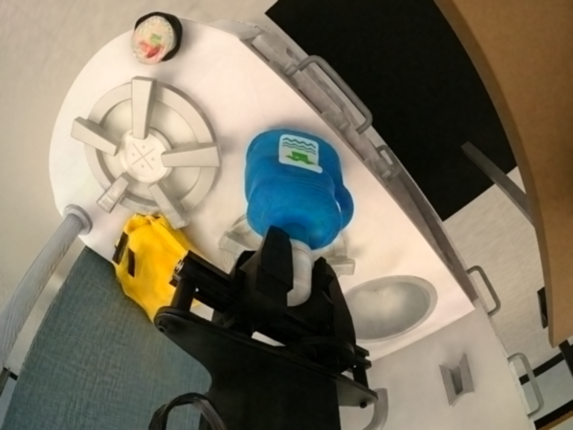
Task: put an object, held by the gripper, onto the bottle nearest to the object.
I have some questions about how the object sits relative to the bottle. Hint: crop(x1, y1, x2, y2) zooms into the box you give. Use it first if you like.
crop(230, 230, 330, 330)
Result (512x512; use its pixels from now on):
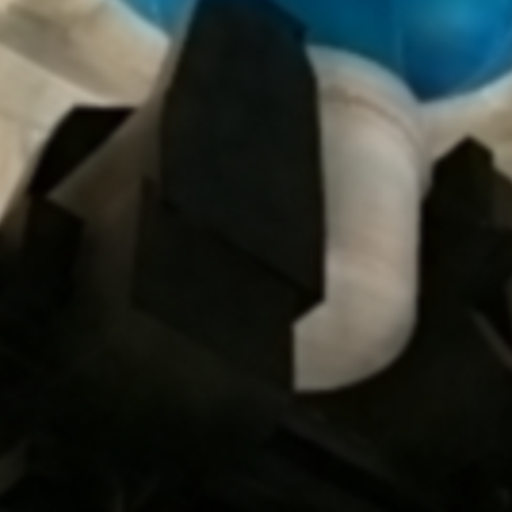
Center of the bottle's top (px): [325, 102]
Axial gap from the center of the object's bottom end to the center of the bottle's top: 1.7 mm
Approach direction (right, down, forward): [0.01, -0.60, 0.80]
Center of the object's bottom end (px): [301, 142]
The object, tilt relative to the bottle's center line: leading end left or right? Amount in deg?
1° left
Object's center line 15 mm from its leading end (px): [304, 252]
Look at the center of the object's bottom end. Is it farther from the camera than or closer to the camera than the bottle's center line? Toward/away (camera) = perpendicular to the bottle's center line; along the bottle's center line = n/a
Farther
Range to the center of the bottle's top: 14.6 cm
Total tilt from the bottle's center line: 3°
